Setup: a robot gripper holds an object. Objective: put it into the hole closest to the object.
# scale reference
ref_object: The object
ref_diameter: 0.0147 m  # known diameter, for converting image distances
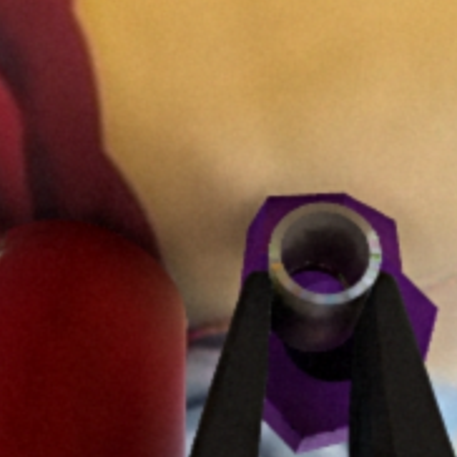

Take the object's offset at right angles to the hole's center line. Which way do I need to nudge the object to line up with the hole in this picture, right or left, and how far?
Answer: Right, 4.3 mm
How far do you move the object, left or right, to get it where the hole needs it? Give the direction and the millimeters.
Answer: 4.3 mm right
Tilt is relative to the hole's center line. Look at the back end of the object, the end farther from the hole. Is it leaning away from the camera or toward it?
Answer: Away
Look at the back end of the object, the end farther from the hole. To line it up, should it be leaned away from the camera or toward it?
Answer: Toward it
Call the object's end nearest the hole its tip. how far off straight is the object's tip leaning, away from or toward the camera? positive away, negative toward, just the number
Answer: -4°
